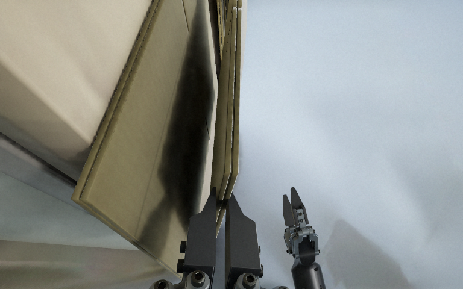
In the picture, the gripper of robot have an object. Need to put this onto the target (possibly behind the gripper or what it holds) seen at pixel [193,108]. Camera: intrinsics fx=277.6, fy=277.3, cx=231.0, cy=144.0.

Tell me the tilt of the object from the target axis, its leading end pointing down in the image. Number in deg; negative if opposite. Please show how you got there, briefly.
Leading end at (218, 112)
10 mm back along its center line: (229, 113)
If it were straight, that would be at (229, 112)
The difference has a component of 0.8 px down in the image
At about 1.1 px/mm, that's 0.8 / 1.1 = 0.7 mm
Its back end leans asin(0.7 / 10) = 4° that way, so its leading end points up in the image
Answer: -4
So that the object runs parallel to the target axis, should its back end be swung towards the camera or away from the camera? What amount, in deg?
9° towards
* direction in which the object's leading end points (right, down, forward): [-0.99, -0.10, -0.09]
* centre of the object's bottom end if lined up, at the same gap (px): (219, 109)
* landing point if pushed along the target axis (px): (192, 111)
